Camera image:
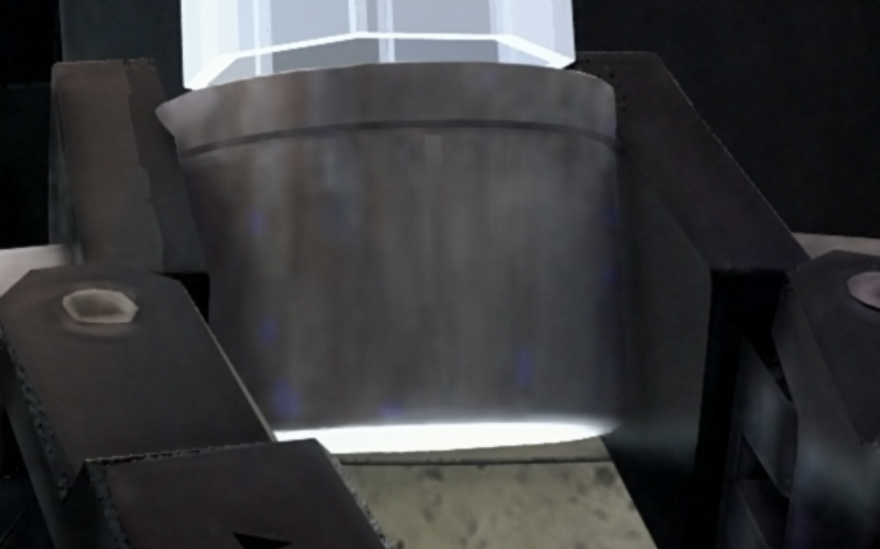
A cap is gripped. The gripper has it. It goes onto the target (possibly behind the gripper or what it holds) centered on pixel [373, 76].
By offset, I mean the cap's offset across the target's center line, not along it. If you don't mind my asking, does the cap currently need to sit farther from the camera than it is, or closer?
closer
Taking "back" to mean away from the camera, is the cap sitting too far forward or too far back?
too far back
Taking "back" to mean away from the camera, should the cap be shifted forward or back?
forward
